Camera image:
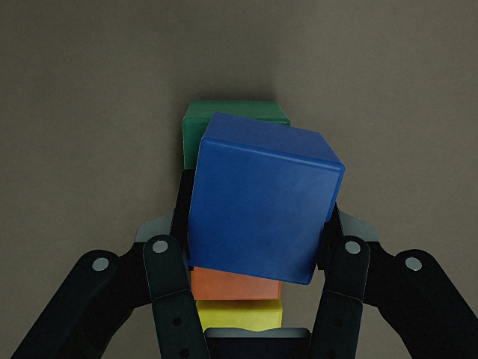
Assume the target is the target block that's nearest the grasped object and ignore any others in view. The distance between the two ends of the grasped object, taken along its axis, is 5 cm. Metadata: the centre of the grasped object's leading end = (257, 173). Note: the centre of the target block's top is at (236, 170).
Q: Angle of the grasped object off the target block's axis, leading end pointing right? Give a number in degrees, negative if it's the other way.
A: 3.1
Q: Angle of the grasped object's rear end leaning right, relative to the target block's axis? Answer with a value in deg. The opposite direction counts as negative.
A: -3.1
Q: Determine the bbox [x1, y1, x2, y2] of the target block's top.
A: [181, 118, 291, 217]
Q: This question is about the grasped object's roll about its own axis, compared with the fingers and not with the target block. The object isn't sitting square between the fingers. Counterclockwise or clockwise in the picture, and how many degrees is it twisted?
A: Clockwise, 11.2°
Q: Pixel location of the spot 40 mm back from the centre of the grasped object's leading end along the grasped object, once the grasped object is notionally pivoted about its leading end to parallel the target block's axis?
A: (265, 209)
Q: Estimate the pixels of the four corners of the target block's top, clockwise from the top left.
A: (181, 118), (291, 119), (285, 216), (186, 217)
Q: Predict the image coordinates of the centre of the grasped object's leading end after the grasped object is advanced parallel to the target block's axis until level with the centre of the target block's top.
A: (256, 170)
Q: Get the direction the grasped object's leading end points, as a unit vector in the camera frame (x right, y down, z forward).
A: [0.00, -0.38, 0.92]
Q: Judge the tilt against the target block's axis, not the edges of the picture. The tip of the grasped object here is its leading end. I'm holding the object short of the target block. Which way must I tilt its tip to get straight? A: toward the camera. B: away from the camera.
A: A
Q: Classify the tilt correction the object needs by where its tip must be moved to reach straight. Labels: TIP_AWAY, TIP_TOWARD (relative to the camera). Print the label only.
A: TIP_TOWARD
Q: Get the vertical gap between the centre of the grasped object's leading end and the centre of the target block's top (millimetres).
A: 4.0 mm
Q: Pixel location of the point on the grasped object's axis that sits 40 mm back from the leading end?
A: (259, 207)
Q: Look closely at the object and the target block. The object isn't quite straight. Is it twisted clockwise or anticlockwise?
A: clockwise
